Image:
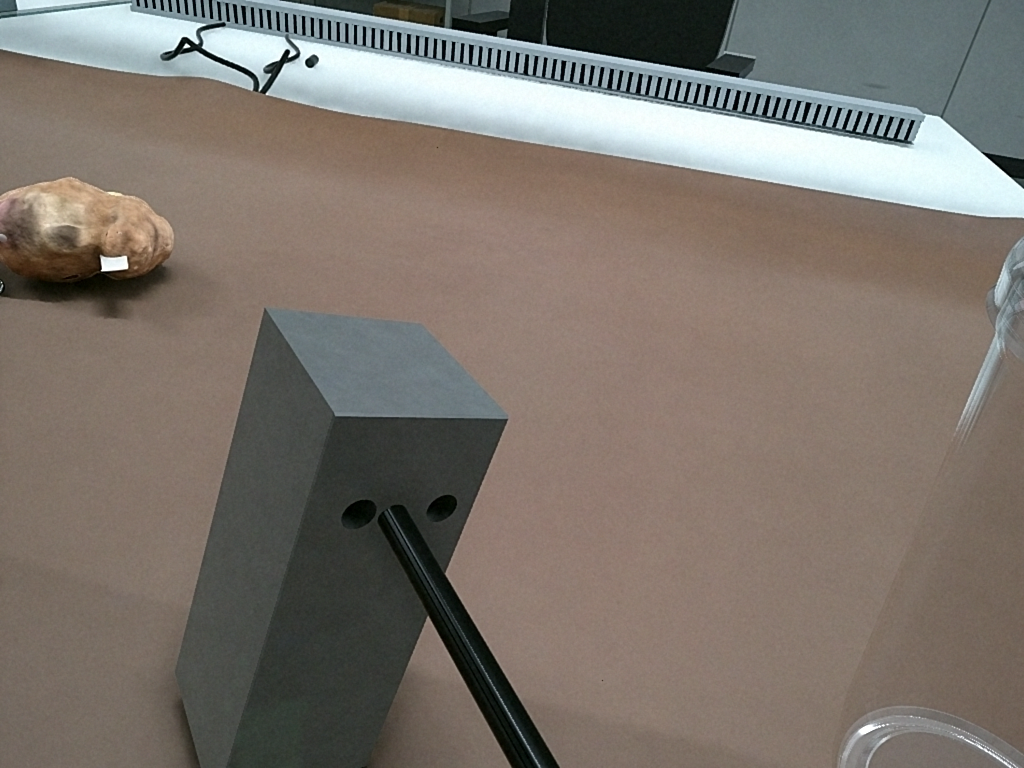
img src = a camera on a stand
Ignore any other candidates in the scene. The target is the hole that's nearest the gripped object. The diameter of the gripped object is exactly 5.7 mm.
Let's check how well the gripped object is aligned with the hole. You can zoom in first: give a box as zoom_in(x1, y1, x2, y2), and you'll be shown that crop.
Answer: zoom_in(290, 430, 510, 650)
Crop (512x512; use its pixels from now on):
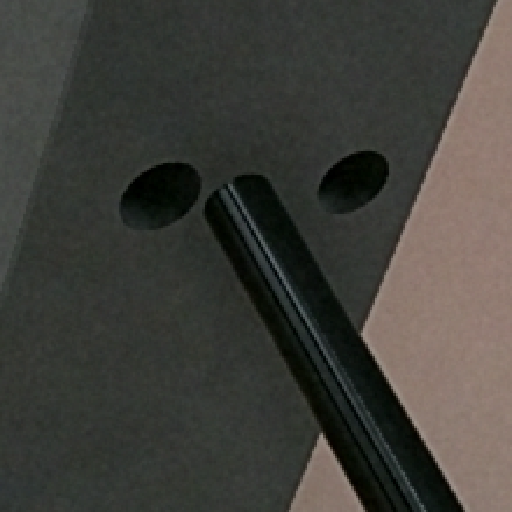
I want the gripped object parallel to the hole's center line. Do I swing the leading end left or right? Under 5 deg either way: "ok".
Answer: ok
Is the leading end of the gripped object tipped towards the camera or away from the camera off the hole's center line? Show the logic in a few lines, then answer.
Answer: Leading end at (237, 201)
20 mm back along its center line: (348, 395)
If it were straight, that would be at (353, 380)
The difference has a component of 10.9 px away from the camera
At about 8.14 px/mm, that's 10.9 / 8.14 = 1.3 mm
Its back end leans asin(1.3 / 20) = 4° that way, so its leading end points towards the camera
Answer: towards
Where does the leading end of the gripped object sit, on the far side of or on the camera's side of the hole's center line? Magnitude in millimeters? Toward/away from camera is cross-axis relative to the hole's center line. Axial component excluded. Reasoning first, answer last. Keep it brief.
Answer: Leading end at (237, 201), hole at (160, 196)
Gap along the axis ≈ 6.0 mm
Pushed straight in, it lands at (207, 153)
Its miss has a component of 11.5 px towards the camera
Scale that way ≈ 8.44 px/mm
Offset = 11.5 / 8.44 = 1.4 mm
Answer: camera's side, 1.4 mm
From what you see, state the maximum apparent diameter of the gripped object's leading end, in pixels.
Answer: 75 px
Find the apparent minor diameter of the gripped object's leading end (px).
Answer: 44 px
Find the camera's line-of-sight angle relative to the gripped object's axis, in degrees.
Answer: 52 deg
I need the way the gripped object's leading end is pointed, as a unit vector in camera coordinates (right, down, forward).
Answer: [-0.50, -0.58, 0.65]
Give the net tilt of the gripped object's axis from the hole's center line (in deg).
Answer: 4 deg
